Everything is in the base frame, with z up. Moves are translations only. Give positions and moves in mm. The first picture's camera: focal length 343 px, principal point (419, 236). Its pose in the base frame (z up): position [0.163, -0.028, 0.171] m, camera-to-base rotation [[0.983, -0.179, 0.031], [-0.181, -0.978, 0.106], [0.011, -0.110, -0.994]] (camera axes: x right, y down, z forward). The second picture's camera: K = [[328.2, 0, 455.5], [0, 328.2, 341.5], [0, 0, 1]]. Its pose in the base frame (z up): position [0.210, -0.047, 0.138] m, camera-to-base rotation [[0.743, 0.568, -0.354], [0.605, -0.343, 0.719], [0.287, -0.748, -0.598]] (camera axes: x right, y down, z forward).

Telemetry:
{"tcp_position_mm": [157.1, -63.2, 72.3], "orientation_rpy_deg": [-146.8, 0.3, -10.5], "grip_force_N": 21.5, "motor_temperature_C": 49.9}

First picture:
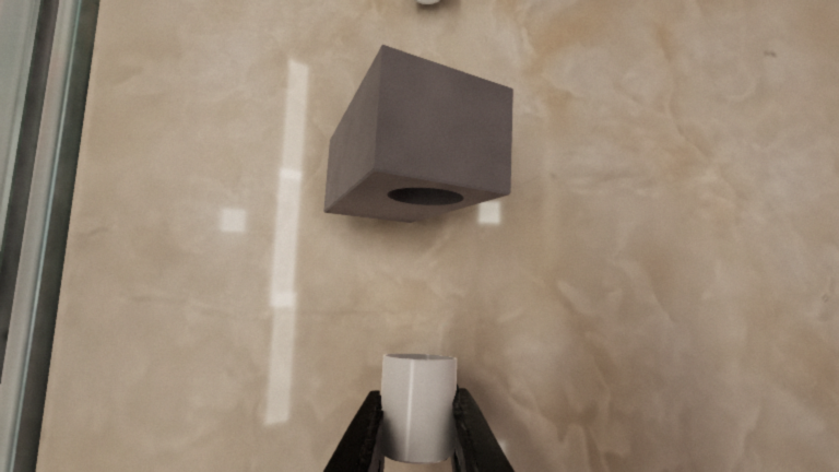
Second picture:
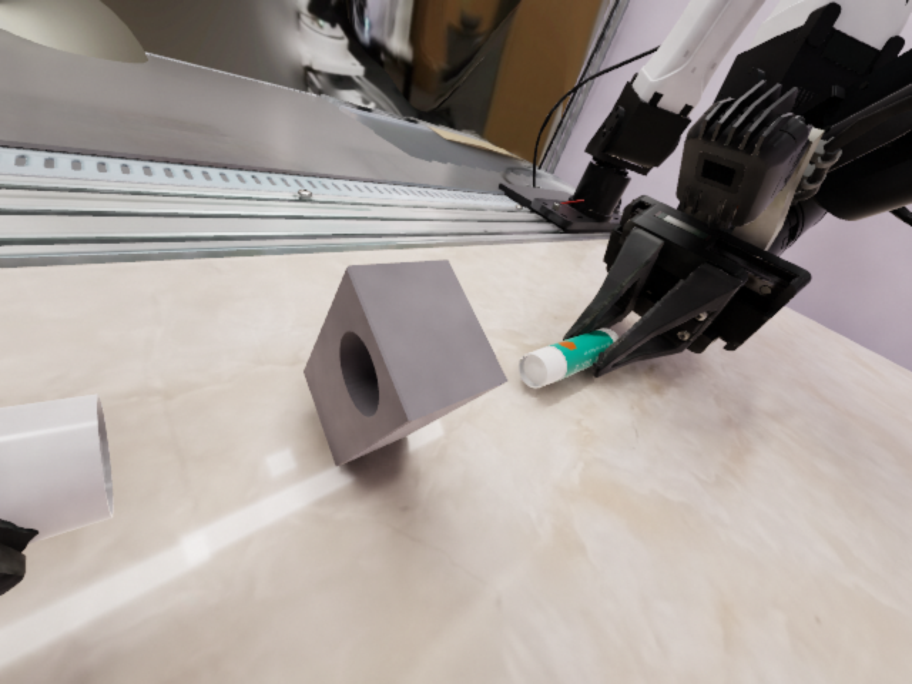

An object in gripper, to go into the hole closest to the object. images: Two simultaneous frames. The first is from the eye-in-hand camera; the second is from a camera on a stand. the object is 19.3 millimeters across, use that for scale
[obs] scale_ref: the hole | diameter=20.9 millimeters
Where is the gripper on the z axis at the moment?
72.3 mm
